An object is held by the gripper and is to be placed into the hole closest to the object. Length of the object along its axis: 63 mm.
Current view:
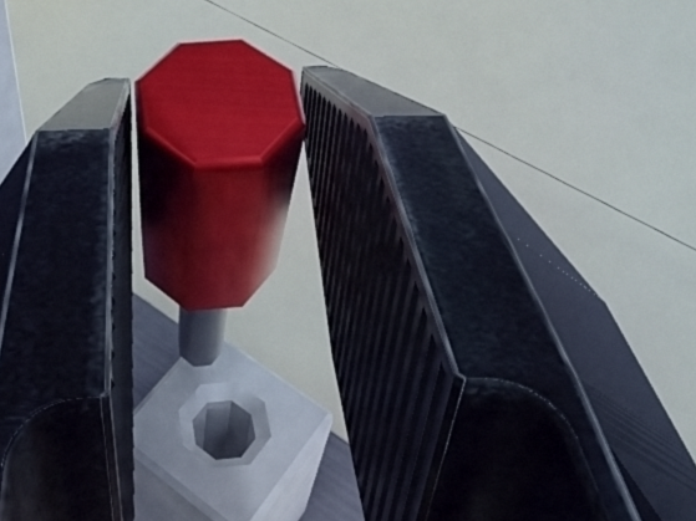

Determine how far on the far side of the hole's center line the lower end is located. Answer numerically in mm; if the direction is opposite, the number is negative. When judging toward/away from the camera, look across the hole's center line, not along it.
+5.6
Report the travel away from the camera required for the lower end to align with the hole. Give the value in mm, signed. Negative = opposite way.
-5.6
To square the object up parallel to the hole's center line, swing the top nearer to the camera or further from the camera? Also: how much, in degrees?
further, 8°
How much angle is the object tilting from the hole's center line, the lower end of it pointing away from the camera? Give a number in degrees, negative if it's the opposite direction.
+8
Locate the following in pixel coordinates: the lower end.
[198, 358]
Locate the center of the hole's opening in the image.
[224, 423]
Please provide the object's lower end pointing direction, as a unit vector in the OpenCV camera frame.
[0.01, 0.58, 0.81]
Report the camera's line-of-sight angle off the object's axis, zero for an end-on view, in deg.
21°
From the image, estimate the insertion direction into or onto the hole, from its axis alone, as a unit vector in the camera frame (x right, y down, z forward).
[0.00, 0.69, 0.72]
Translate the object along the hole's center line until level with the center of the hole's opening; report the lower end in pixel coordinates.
[197, 384]
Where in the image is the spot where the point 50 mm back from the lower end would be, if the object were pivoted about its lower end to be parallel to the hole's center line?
[215, 121]
